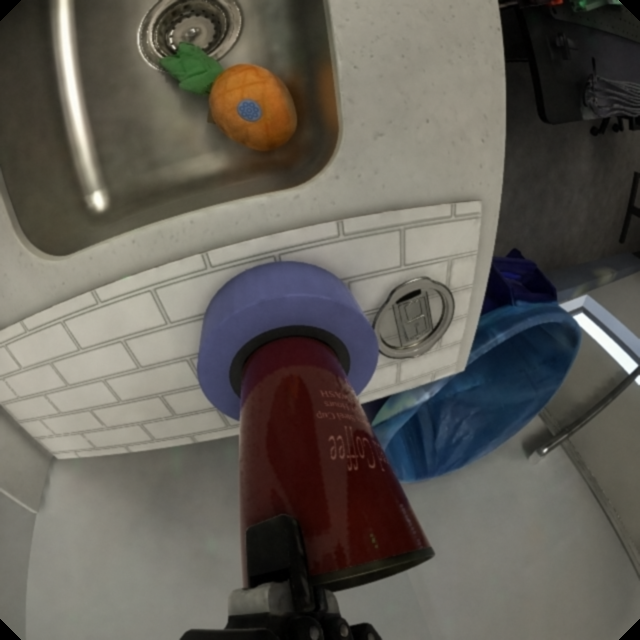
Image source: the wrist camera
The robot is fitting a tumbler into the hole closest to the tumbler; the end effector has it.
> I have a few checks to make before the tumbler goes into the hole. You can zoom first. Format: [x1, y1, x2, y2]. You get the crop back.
[140, 270, 510, 640]
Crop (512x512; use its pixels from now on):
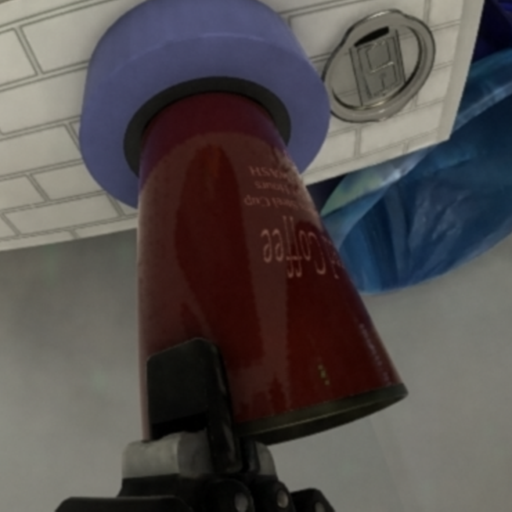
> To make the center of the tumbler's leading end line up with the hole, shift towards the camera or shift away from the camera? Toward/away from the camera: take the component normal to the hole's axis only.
Away
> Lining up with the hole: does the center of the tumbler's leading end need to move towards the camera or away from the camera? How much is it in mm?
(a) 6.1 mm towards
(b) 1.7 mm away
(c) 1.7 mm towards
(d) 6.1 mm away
d
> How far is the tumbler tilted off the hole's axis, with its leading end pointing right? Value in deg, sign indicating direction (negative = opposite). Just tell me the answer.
1
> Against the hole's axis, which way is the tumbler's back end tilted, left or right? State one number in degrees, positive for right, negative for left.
-1
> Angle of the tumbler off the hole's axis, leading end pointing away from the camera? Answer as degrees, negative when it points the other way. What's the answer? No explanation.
1
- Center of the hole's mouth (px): x=209, y=145
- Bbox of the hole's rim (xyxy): [139, 90, 276, 189]
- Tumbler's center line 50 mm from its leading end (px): x=226, y=225
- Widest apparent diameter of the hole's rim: 140 px
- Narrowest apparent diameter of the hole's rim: 96 px
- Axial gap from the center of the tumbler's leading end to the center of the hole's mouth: 5.7 mm
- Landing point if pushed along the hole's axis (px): x=207, y=137
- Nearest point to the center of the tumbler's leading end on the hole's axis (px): x=210, y=152
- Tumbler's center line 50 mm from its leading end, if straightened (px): x=227, y=226
